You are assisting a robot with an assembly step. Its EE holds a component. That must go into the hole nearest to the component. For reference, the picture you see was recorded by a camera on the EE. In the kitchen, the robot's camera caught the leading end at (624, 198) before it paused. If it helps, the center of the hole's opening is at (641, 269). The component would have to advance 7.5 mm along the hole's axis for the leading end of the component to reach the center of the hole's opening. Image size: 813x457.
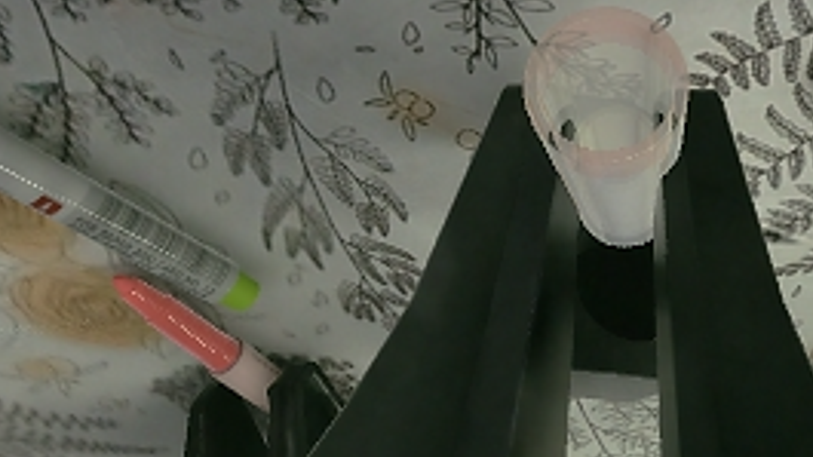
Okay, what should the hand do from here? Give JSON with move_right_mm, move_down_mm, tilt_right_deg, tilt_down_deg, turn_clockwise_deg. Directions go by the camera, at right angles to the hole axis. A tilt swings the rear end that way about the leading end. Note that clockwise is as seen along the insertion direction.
{"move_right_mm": 3.4, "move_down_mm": 6.5, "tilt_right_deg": 12, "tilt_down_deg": -5, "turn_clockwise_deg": 0}
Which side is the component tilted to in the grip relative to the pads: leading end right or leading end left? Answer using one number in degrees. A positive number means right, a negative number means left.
-0.1
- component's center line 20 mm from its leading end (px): (617, 156)
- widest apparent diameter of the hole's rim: 141 px
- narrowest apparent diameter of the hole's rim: 133 px
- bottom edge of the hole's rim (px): (642, 341)
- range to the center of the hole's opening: 10.3 cm
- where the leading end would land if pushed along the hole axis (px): (613, 215)
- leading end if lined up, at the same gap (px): (655, 256)
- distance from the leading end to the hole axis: 7.3 mm
